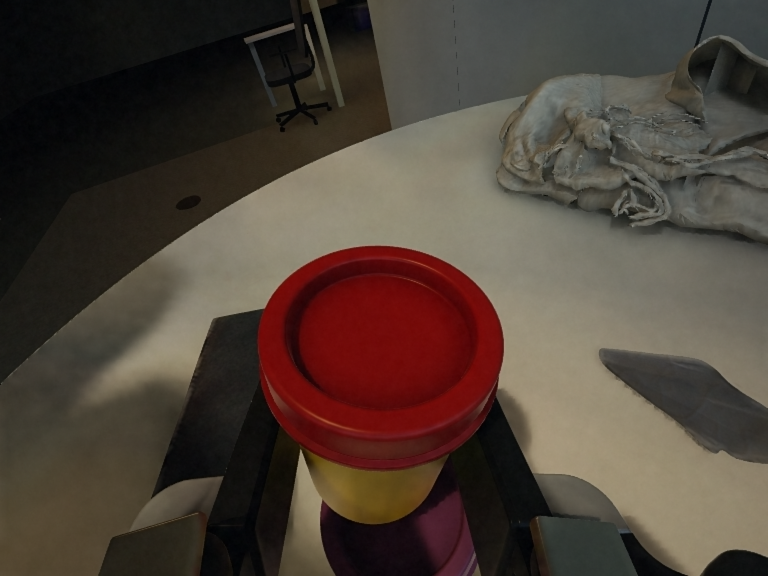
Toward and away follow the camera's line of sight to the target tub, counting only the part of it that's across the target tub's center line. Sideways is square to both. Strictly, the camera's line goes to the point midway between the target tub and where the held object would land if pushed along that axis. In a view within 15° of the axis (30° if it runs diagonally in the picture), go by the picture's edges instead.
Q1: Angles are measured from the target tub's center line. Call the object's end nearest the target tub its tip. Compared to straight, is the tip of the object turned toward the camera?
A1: No

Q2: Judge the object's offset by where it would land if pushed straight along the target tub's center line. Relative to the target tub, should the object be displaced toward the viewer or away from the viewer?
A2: Toward the viewer

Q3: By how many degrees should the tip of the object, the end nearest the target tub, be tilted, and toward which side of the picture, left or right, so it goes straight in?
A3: 12° to the right

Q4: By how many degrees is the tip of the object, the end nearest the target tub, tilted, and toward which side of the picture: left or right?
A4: 12° to the left
